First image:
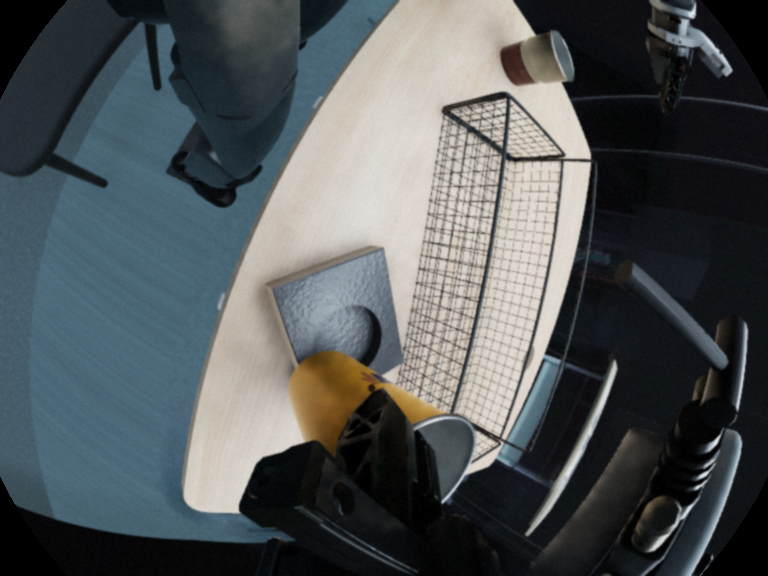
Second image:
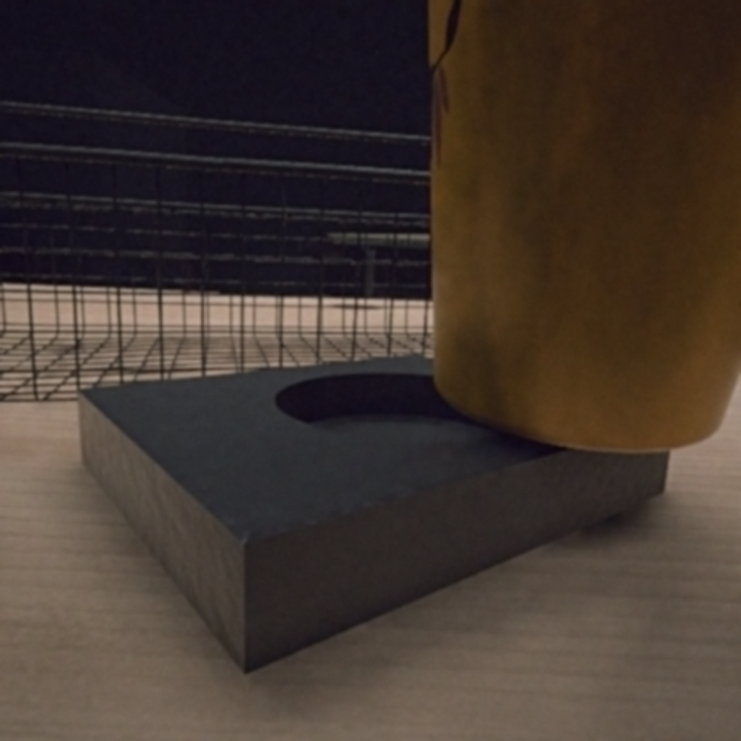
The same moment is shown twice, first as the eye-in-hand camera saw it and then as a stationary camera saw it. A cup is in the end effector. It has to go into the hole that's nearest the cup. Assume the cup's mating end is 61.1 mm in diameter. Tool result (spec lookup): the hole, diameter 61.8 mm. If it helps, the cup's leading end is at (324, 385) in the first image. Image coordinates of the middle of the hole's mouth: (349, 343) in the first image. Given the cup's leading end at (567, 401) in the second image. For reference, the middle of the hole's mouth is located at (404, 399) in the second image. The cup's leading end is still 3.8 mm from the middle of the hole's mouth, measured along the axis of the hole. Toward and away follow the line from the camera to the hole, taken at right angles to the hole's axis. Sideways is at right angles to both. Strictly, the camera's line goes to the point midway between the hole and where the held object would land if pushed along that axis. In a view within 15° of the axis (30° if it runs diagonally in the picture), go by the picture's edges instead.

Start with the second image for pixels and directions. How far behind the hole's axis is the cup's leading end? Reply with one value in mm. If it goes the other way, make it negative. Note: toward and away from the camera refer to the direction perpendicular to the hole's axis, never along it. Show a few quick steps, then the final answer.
The second image: leading end at (567, 401), hole at (404, 399)
The first image: leading end at (324, 385), hole at (349, 343)
Let g be the gap along the axis, d the offset away from the second image's camera, and s the offset to the right in the second image
s ≈ 36.7 mm
In the second image it looks 1.4 mm out along the axis: 0.97 g + 0.24 d - 0.03 s = 1.4
In the first image it looks 2.7 mm out along the axis: 0.62 g + 0.78 d + 0.1 s = 2.7
Solving: g = 3.6 mm, d = -4.1 mm
Final answer: -4.1
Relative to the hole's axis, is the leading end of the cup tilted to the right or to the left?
Left
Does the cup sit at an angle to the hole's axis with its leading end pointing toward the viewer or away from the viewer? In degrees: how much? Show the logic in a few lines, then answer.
If it were straight, the cup would be seen about 77° from end-on
It's seen about 73° from end-on
Its back end leans 77 - 73 = 4° toward the viewer, so its leading end points away from the viewer
Final answer: 4 deg away
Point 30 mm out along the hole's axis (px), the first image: (371, 359)
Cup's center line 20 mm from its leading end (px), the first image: (335, 398)
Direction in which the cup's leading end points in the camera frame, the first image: [-0.53, -0.20, 0.82]
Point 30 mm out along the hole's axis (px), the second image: (410, 273)
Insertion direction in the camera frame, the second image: [-0.04, 0.98, 0.20]
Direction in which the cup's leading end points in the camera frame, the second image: [-0.05, 0.96, 0.28]
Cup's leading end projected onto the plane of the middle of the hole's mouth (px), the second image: (565, 418)
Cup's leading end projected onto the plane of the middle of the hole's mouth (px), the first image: (322, 382)
